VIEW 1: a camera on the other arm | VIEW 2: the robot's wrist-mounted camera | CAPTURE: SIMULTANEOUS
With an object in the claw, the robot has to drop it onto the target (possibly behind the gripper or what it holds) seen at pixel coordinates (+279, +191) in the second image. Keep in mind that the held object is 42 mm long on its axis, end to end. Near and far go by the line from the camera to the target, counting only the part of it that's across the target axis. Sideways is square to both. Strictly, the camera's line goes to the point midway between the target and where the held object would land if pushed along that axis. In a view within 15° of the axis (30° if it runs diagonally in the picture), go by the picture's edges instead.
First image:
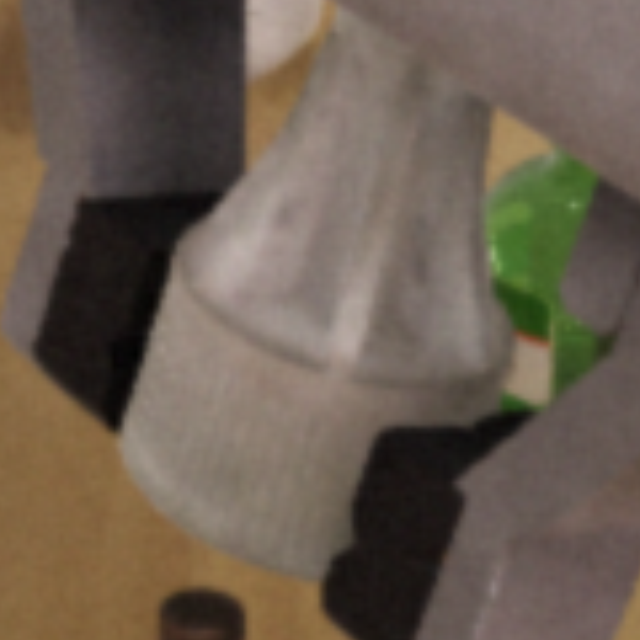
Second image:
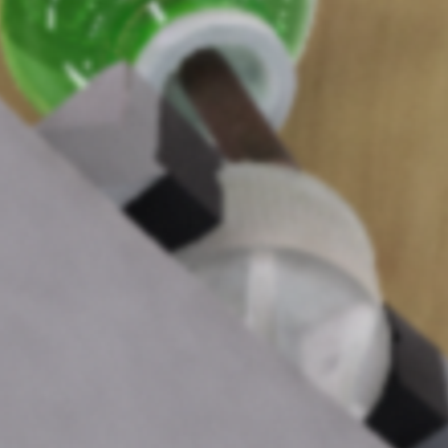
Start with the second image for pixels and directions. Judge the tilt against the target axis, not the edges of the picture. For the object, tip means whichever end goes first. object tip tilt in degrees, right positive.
10

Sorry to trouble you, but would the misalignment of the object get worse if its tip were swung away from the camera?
Yes

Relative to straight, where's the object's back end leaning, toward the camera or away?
It's leaning toward the camera.

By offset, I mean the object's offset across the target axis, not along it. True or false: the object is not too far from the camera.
False

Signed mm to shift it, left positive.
-8.4 mm

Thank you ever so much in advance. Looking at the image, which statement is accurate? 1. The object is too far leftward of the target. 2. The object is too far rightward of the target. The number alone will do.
1

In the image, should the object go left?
No
